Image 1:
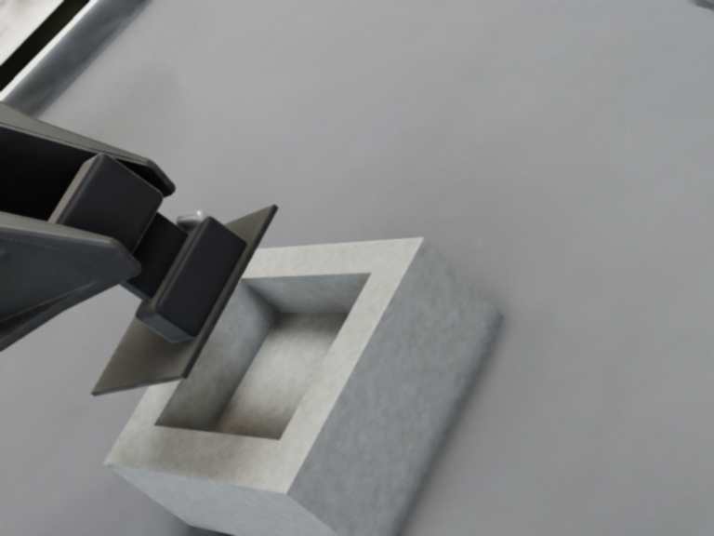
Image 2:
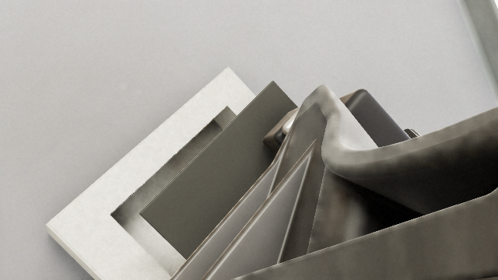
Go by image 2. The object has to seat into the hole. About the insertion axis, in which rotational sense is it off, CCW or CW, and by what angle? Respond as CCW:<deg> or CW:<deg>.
CCW:1.5
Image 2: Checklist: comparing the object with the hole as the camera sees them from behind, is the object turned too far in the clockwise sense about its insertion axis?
No
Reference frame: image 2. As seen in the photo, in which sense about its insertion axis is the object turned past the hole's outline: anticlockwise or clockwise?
anticlockwise
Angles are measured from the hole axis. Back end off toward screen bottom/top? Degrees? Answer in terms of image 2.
Toward screen bottom, 6.0°
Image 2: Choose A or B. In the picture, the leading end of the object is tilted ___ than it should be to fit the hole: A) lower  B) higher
B
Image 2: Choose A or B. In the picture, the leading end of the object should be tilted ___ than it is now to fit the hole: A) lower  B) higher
A
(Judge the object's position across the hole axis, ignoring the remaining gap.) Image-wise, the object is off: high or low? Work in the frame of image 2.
Low
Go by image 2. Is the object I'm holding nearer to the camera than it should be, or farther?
It's farther than it should be.
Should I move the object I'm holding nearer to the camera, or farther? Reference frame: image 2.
I should move it nearer.
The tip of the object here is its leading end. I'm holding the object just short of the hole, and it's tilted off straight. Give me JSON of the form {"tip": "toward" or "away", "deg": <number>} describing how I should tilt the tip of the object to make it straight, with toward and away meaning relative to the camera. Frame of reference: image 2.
{"tip": "toward", "deg": 7.9}
